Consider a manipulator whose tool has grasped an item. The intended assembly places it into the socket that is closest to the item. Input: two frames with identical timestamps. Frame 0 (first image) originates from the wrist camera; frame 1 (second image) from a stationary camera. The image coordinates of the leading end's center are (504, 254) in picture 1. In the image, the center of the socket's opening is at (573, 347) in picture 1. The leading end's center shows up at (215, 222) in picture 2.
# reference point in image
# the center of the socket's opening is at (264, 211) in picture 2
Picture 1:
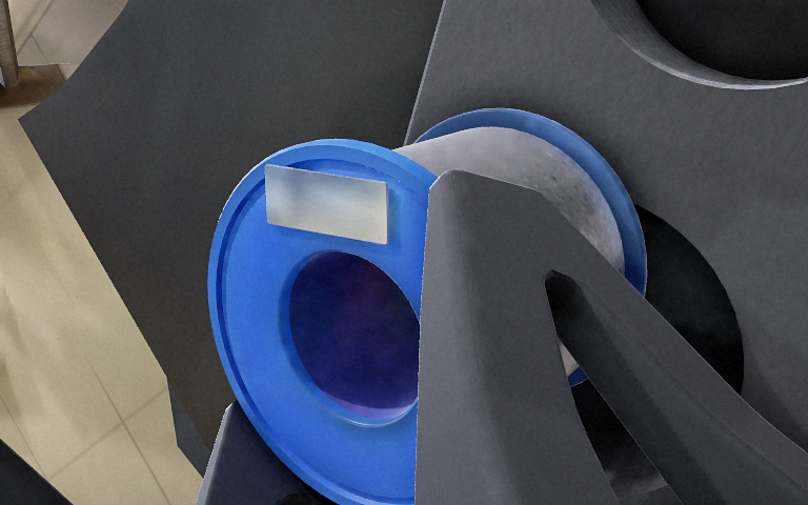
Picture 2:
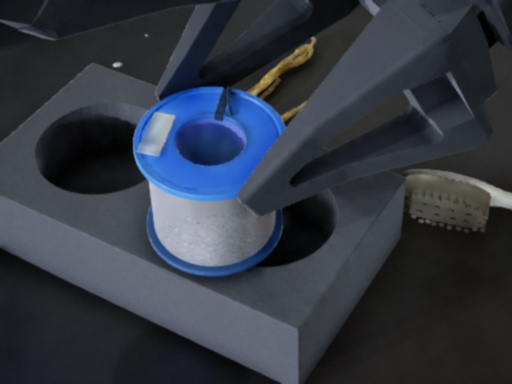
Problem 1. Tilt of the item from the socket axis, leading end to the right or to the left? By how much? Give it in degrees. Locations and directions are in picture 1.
Right, 3°
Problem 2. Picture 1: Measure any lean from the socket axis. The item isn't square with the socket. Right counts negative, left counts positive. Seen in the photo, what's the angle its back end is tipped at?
3°
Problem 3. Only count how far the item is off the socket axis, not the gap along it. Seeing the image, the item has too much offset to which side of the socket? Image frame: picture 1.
The left
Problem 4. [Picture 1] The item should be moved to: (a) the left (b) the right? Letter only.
b
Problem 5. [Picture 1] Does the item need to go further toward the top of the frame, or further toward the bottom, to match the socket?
Further toward the bottom
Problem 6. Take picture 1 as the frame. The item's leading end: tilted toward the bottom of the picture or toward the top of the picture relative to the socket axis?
Up
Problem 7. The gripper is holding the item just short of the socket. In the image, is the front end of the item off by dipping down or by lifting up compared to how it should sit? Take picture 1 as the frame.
up
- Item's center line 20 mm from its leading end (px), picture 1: (439, 289)
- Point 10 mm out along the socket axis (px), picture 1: (550, 368)
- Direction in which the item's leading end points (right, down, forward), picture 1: [0.56, -0.26, 0.79]
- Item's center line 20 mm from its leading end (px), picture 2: (212, 184)
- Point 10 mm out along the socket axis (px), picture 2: (263, 191)
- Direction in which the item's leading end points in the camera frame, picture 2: [0.00, 0.66, 0.75]
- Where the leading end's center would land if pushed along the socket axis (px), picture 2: (215, 228)
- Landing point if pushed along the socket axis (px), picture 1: (512, 250)
